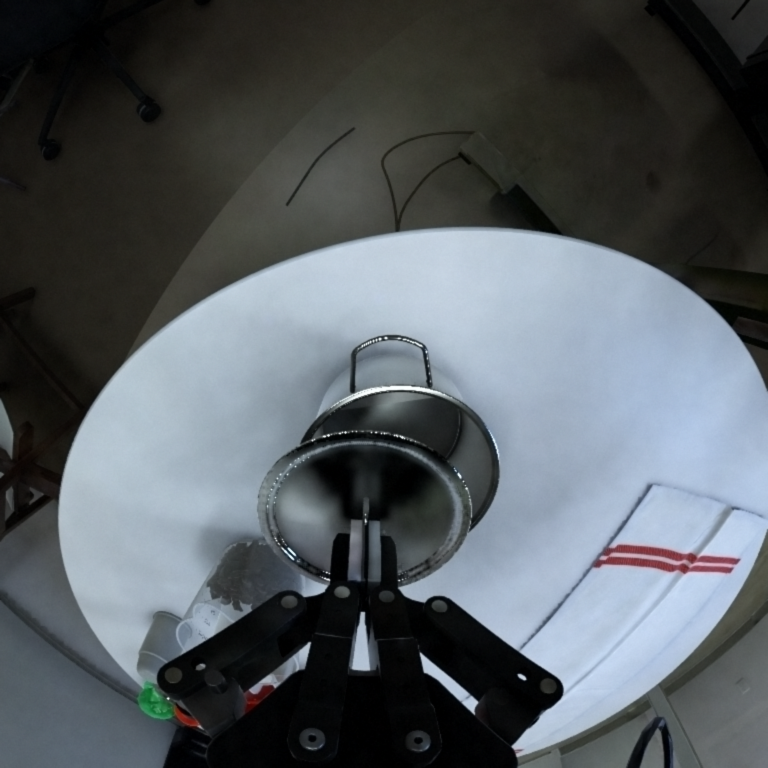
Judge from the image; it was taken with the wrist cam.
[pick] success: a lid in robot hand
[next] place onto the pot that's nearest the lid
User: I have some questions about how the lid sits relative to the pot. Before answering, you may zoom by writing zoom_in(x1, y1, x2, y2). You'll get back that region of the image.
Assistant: zoom_in(160, 318, 610, 768)
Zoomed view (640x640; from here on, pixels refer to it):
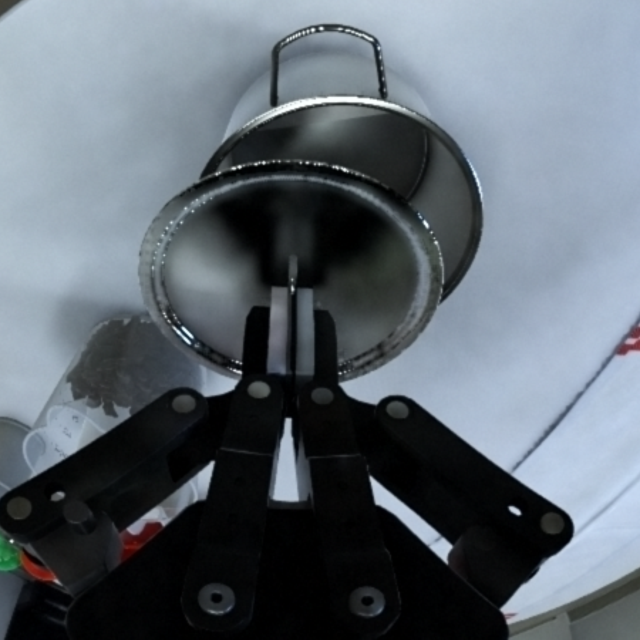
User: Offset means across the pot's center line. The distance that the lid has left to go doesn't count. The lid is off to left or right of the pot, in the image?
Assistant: Left
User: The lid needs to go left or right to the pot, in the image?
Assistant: Right
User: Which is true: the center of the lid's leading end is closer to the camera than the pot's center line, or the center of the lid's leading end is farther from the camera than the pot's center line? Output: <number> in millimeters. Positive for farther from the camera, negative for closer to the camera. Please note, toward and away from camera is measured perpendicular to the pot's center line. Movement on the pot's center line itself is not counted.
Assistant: 16.8
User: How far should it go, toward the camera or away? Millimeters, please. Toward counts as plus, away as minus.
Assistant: +16.8 mm
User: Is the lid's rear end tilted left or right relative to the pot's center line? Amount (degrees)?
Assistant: right, 0.2°
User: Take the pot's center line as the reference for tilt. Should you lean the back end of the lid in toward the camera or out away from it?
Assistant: toward
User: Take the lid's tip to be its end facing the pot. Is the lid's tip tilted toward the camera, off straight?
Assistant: Yes.
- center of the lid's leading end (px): (290, 288)
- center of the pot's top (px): (337, 237)
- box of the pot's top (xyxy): [190, 94, 482, 344]
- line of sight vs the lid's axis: 41.6°
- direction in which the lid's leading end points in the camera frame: [-0.02, -0.36, 0.93]
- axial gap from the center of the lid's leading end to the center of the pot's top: 4.7 mm
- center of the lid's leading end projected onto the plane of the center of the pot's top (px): (290, 279)
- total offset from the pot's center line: 23.1 mm
